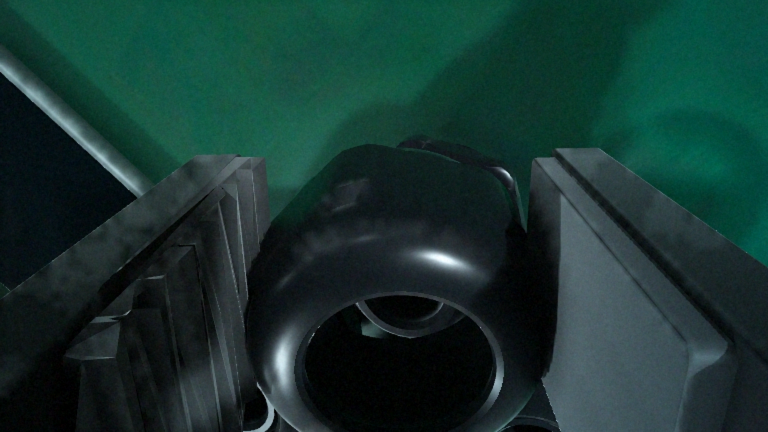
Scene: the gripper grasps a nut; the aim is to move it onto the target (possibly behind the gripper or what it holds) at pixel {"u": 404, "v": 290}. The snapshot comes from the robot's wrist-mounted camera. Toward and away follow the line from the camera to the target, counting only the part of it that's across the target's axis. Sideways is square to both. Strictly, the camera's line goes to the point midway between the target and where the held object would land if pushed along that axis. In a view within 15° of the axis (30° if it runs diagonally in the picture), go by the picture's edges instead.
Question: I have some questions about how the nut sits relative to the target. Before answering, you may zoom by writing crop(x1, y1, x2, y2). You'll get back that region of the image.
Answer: crop(230, 42, 620, 432)
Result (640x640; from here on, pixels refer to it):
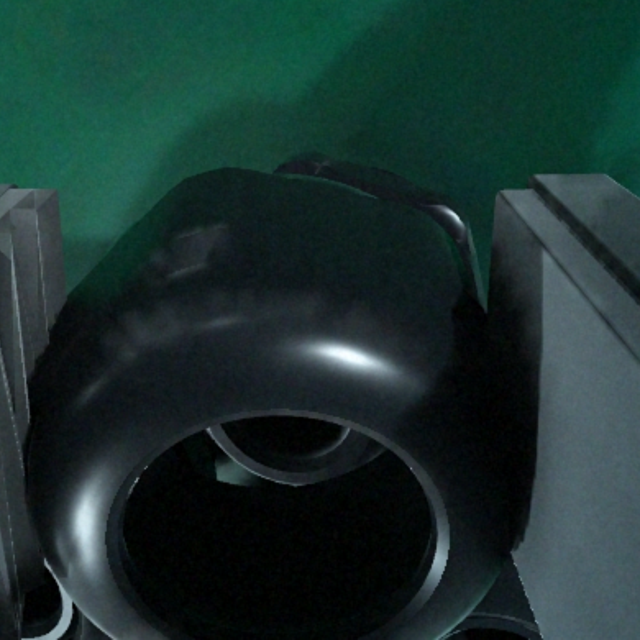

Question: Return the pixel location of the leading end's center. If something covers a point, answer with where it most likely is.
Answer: [272, 352]

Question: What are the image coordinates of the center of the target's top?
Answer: [285, 407]

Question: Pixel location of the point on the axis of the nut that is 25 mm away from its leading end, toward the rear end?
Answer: [276, 534]

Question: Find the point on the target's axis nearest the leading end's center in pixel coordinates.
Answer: [263, 452]

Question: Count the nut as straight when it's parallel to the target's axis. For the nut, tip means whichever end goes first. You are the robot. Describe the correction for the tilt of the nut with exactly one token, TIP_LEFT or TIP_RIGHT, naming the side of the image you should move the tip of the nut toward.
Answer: TIP_RIGHT

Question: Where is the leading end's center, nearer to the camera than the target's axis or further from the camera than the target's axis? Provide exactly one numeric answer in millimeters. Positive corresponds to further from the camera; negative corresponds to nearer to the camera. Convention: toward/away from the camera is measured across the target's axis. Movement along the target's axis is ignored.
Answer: -10.9

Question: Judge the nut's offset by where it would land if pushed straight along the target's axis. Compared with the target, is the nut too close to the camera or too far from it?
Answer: Too close
